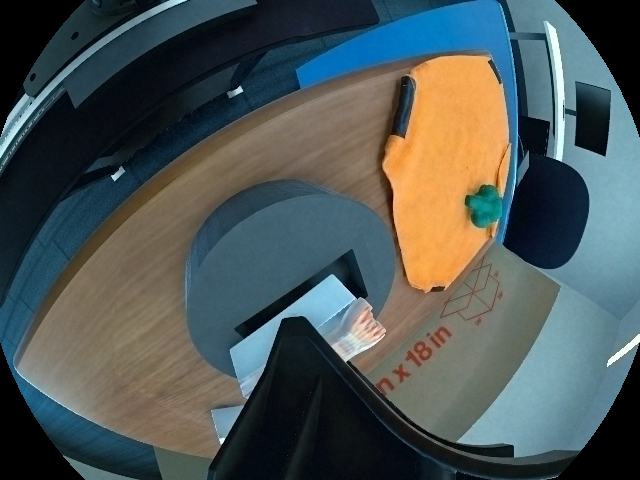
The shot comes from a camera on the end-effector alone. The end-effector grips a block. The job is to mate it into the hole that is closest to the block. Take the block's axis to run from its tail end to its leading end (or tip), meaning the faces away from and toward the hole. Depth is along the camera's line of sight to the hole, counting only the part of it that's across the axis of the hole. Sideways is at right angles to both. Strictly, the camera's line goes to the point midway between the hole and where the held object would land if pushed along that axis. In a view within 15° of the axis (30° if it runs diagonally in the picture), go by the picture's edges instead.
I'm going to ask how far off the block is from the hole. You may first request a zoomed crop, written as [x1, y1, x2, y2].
[170, 200, 420, 450]
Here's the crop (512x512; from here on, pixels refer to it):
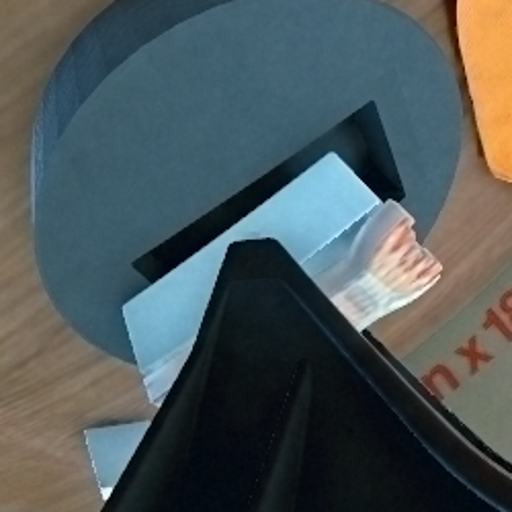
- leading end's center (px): (257, 264)
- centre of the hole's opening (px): (285, 230)
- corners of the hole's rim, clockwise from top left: (129, 263), (373, 98), (406, 196), (212, 332)
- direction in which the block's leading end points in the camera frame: [-0.46, -0.41, 0.79]
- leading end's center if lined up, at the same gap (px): (288, 234)
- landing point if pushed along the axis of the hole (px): (254, 259)

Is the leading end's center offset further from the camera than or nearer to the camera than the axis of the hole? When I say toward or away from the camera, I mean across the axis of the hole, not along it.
further

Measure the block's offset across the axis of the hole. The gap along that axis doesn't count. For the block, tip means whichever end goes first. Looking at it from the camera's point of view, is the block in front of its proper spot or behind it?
behind

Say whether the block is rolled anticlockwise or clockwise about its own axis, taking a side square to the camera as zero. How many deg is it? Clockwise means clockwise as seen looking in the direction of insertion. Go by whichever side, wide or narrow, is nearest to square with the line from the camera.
anticlockwise, 12°

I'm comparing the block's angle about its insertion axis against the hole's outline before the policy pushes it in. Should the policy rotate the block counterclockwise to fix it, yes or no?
No.

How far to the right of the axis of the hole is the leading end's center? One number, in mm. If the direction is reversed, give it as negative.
-11.5

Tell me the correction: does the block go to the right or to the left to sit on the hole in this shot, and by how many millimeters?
To the right, 11.5 millimeters

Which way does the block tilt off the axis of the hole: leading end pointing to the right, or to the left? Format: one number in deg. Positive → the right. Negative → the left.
1
